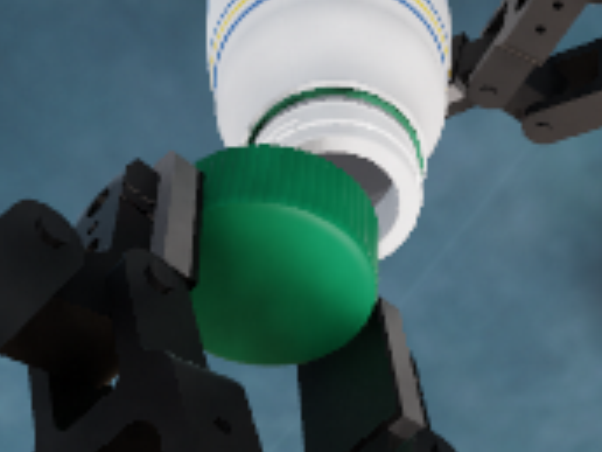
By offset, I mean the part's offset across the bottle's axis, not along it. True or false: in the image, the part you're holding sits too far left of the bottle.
True
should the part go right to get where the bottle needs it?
yes
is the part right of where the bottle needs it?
no
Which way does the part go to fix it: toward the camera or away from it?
Away from the camera, 2.3 mm.
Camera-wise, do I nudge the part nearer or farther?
farther
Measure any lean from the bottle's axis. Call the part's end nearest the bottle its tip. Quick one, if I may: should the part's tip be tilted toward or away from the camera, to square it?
Away
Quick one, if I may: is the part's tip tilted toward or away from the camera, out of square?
Toward
